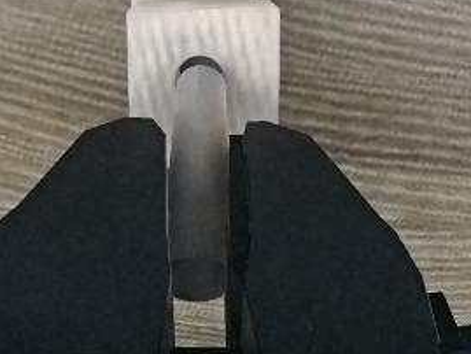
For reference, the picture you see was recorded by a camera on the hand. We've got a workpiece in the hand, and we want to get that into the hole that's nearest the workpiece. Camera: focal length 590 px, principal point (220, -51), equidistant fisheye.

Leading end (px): (201, 85)
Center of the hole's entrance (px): (200, 80)
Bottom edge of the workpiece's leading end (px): (201, 105)
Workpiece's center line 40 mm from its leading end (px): (197, 238)
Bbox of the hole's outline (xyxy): [175, 56, 224, 103]
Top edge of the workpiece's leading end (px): (200, 64)
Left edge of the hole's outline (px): (175, 79)
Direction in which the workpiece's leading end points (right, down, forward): [-0.01, -0.31, 0.95]
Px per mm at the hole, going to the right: 5.0
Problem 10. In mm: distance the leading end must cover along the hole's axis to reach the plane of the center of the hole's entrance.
Can't tell exactly from nearly end-on: roughly 3 to 16 mm. A look from the side would help.
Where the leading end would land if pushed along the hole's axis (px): (201, 79)
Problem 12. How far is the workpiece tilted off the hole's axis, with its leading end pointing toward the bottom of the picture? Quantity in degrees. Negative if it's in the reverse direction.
-18.2
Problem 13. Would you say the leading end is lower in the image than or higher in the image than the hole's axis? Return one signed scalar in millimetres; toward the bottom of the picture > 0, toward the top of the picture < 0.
0
